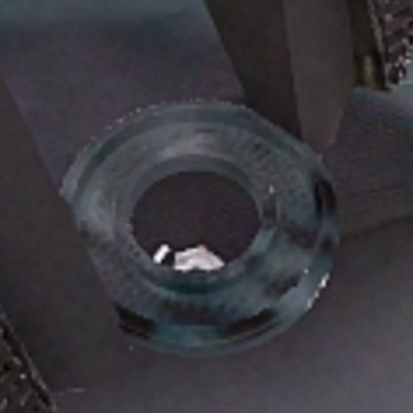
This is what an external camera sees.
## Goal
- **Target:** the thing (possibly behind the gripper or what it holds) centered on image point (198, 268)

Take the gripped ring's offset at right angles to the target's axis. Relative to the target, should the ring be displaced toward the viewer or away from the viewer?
Toward the viewer
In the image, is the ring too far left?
Yes
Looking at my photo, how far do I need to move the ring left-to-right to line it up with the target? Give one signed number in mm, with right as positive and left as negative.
+1 mm
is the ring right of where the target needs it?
no
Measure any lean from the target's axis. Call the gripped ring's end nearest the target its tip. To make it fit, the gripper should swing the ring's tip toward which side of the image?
Left
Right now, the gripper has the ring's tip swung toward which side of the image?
Right
